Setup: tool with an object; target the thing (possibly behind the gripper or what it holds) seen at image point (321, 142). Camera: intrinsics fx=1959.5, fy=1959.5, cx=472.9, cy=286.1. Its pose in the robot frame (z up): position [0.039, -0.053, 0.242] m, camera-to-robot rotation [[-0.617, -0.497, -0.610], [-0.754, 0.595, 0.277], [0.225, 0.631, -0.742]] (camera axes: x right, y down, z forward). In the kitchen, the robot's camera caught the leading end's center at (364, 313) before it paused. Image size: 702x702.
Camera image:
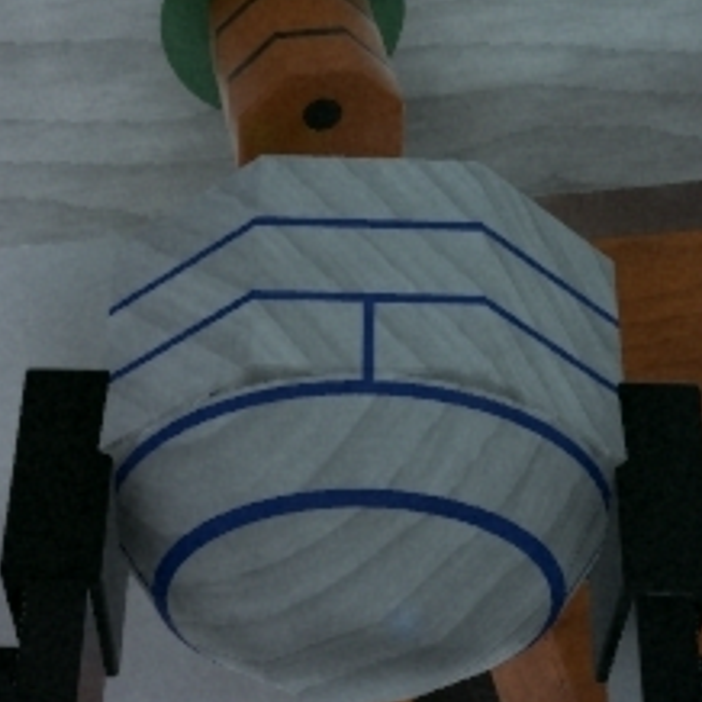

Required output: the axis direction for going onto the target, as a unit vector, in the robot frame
[0.00, 0.00, -1.00]
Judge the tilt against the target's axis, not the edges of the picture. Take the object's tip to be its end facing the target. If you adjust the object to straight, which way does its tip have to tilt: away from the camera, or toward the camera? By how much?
Away from the camera, 9.9 degrees
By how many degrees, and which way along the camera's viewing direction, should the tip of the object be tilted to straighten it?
9.9° away from the camera
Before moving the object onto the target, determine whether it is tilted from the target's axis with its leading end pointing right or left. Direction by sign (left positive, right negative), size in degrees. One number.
-13.4
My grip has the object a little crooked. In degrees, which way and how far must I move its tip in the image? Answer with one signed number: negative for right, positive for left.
13.4°
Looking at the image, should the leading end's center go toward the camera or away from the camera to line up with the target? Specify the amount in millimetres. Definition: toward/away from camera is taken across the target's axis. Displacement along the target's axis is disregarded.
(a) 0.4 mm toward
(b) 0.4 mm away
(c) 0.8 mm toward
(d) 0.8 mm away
d
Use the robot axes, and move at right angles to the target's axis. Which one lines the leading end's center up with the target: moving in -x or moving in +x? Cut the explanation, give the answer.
-x
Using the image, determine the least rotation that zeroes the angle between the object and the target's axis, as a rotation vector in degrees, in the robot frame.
[16, 2, 0]
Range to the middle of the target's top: 17.6 cm
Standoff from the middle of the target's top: 24.6 mm
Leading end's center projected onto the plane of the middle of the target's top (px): (313, 136)
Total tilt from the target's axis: 16.6°
